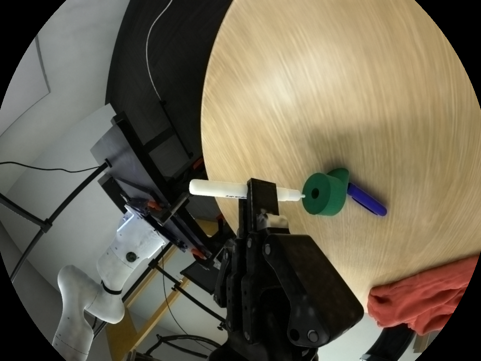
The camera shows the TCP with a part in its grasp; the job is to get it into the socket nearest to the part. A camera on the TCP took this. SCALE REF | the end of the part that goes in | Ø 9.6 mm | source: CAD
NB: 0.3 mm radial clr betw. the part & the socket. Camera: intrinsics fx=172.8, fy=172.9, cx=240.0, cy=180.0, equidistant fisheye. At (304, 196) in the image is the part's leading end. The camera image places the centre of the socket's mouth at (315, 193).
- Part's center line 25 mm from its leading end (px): (284, 194)
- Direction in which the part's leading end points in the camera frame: [0.90, 0.10, 0.43]
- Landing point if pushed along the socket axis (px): (310, 197)
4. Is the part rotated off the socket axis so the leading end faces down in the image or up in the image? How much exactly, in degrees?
4 deg up
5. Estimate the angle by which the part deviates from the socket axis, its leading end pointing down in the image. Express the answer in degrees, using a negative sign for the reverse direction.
-4
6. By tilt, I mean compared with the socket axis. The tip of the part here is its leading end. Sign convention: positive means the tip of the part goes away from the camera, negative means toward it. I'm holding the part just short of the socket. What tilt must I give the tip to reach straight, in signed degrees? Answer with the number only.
-7
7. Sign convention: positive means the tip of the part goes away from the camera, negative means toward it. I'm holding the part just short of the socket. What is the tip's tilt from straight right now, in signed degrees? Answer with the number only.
7
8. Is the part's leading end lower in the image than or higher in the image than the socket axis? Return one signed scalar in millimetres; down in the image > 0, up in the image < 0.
4
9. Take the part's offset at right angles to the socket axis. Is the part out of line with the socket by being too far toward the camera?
No
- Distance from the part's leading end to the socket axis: 7 mm
